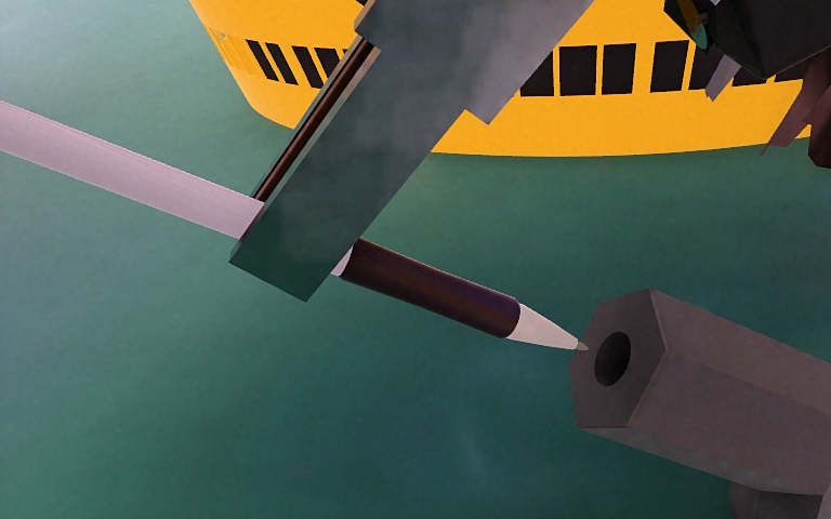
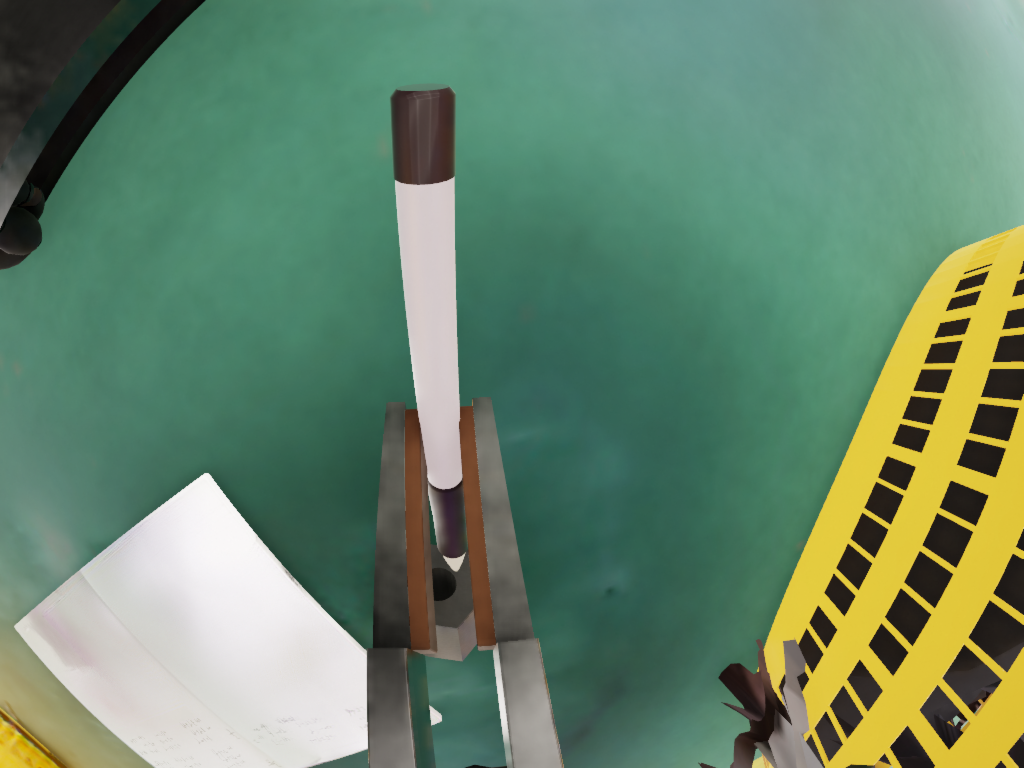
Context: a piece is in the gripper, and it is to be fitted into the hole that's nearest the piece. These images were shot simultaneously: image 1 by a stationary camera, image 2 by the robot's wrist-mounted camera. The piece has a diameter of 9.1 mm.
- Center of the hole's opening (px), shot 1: (612, 358)
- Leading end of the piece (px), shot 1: (587, 348)
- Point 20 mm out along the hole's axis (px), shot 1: (531, 328)
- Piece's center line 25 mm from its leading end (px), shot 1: (489, 311)
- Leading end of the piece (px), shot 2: (456, 571)
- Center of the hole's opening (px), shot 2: (438, 584)
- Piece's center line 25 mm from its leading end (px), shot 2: (452, 538)
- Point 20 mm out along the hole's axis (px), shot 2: (433, 559)
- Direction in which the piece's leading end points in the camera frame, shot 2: [-0.05, 0.71, 0.70]
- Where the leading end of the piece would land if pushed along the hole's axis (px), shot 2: (456, 573)
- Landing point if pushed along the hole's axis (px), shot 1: (594, 351)

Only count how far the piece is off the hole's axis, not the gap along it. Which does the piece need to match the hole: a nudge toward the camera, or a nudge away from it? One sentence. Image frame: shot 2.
It needs a nudge toward the camera.

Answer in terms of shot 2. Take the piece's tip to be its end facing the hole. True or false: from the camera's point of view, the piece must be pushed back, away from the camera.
False

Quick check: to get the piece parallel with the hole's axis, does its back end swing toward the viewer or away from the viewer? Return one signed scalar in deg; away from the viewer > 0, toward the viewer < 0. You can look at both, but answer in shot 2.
0

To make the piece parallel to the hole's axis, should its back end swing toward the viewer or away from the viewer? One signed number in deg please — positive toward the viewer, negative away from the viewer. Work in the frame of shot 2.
0

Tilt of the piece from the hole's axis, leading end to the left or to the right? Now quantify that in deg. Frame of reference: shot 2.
1° right

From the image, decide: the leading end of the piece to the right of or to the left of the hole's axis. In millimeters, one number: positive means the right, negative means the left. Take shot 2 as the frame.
+7

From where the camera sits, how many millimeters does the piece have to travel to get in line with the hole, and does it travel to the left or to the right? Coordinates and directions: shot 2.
7 mm, to the left
